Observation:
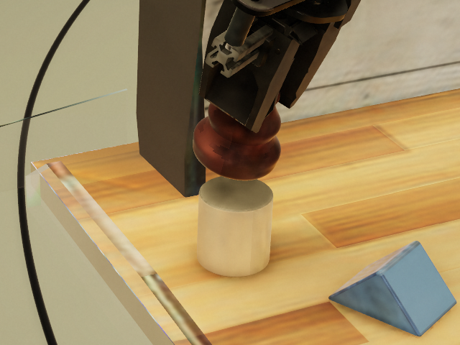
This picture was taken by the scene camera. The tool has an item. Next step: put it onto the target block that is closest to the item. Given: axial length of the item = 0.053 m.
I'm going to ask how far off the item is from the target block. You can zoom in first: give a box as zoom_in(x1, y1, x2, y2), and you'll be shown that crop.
zoom_in(160, 110, 310, 260)
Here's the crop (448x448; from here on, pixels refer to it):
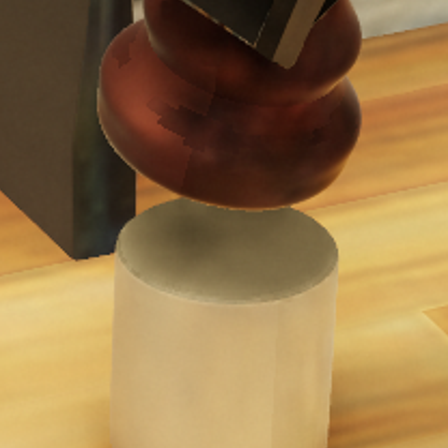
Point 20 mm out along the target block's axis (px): (234, 106)
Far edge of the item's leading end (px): (222, 81)
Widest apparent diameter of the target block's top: 225 px
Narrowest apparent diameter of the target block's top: 108 px
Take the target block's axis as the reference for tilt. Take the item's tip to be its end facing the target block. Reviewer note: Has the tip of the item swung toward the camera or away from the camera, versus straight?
The tip has swung 7° away from the camera.
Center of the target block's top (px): (227, 244)
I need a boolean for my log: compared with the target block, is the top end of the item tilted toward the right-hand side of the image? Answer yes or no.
yes
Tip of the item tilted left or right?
Left
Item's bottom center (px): (216, 146)
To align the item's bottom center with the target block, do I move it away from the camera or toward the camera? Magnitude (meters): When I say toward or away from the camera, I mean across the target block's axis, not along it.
Toward, 0.0012 m
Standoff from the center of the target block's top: 0.0135 m
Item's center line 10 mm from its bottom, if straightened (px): (219, 76)
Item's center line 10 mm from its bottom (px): (234, 83)
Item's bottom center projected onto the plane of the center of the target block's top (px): (212, 239)
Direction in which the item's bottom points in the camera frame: [-0.23, 0.79, 0.57]
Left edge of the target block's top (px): (114, 239)
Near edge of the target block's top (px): (225, 301)
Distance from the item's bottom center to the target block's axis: 0.0023 m
